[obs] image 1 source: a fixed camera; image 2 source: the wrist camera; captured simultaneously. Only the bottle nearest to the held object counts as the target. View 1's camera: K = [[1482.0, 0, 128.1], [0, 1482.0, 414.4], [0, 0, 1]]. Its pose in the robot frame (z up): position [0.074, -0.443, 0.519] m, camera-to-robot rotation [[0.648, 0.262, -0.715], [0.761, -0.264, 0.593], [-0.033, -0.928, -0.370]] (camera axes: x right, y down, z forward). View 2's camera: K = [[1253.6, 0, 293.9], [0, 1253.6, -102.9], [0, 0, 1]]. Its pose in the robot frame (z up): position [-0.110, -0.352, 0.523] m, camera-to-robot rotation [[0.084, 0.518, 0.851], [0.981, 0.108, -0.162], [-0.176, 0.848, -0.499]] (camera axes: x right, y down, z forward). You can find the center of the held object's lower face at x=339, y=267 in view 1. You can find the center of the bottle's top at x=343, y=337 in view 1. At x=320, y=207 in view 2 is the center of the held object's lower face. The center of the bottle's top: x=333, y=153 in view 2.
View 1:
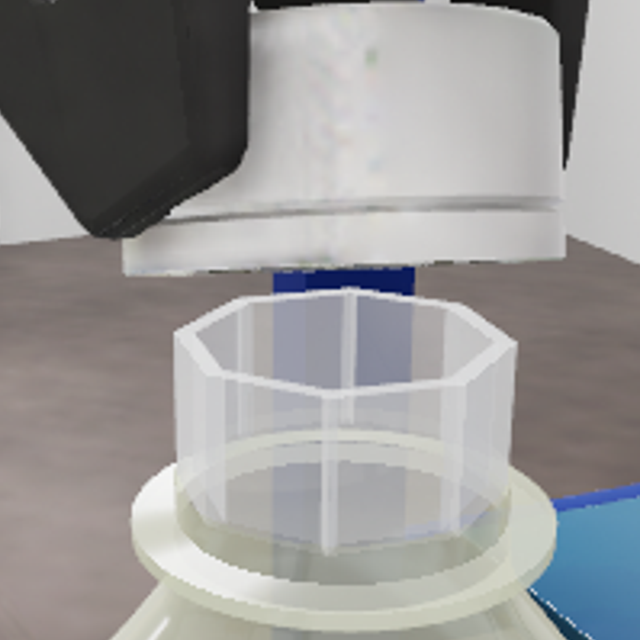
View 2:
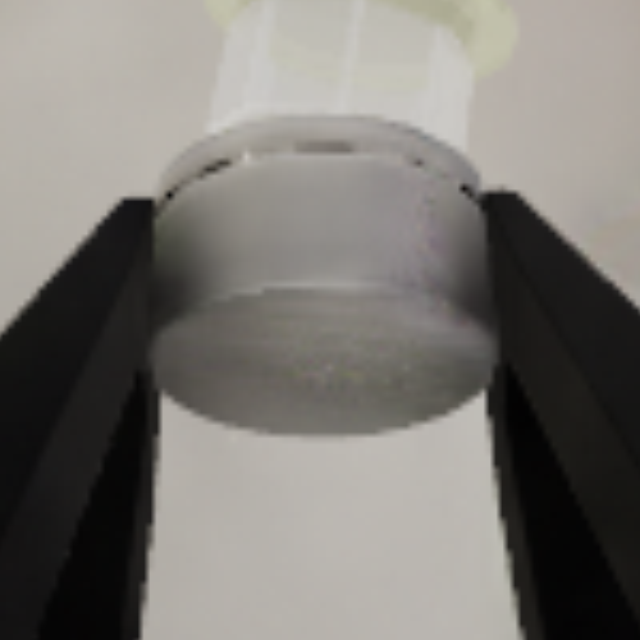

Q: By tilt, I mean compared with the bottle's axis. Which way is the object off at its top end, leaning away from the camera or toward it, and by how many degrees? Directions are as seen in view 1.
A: Away from the camera, 17°

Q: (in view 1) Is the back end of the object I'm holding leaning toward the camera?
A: No.

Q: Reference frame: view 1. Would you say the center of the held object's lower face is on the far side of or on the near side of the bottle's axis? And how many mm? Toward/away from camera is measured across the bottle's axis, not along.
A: 0 mm

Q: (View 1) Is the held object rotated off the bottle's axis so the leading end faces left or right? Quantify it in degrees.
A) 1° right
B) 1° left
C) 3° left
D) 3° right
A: D
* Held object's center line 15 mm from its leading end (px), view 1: x=335, y=54
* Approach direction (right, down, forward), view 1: [0.03, 0.93, 0.37]
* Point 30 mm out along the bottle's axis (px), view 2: x=276, y=493
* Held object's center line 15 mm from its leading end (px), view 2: x=322, y=363
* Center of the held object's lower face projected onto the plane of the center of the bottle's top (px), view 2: x=329, y=153
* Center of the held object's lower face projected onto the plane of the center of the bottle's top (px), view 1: x=338, y=338

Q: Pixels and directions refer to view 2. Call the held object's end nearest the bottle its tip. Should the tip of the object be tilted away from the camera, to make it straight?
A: No

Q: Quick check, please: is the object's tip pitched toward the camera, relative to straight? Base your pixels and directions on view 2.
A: No

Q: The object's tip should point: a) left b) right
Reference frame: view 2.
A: b

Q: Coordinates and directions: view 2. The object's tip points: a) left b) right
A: a
